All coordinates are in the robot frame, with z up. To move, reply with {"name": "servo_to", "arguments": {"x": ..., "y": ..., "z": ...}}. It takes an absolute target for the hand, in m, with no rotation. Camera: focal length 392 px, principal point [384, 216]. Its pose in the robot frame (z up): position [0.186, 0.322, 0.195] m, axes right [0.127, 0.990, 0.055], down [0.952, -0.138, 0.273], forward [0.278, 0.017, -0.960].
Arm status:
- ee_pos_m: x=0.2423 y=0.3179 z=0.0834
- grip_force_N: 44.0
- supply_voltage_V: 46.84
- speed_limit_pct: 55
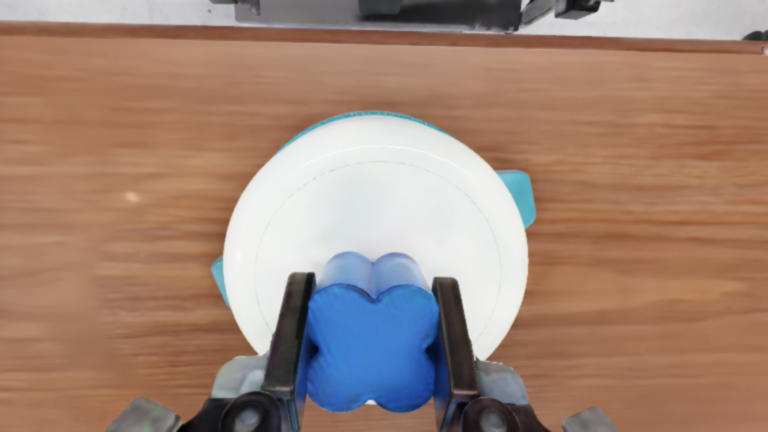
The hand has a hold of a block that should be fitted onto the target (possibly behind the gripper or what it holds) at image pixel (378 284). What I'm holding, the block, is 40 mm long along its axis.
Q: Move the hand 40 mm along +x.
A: {"name": "servo_to", "arguments": {"x": 0.2823, "y": 0.3179, "z": 0.0834}}
